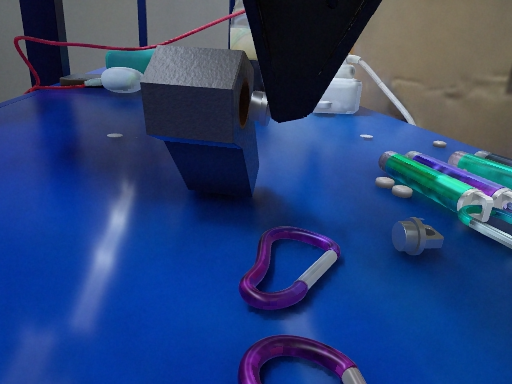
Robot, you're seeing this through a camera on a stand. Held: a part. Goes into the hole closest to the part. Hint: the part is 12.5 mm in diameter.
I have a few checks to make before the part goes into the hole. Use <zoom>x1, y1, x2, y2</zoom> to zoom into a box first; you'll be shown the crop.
<zoom>210, 60, 310, 160</zoom>
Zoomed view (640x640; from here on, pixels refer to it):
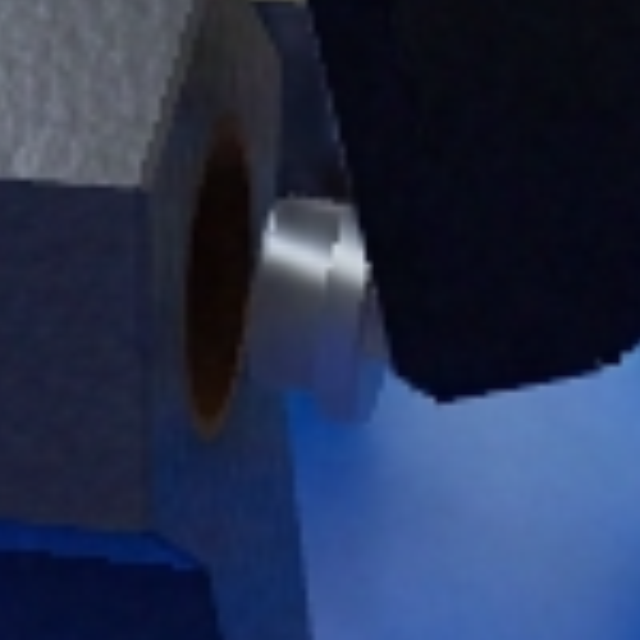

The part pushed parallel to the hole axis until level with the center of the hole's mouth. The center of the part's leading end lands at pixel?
[213, 284]

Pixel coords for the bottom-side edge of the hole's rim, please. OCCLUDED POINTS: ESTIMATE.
[209, 421]

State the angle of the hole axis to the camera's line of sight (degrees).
78

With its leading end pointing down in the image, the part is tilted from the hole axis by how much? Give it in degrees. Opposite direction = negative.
-5

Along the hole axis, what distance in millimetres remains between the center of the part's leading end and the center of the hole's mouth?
3.0 mm

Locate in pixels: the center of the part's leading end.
[268, 289]

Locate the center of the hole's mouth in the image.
[220, 278]

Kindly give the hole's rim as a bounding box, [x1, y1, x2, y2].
[186, 132, 250, 420]

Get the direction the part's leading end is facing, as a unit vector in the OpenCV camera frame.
[-0.97, -0.20, 0.14]

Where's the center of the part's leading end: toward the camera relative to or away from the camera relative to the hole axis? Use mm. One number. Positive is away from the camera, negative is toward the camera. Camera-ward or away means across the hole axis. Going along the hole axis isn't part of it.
-1.6

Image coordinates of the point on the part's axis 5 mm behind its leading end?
[360, 305]

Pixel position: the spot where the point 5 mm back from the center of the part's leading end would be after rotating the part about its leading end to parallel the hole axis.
[361, 297]

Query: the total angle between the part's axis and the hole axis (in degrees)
5
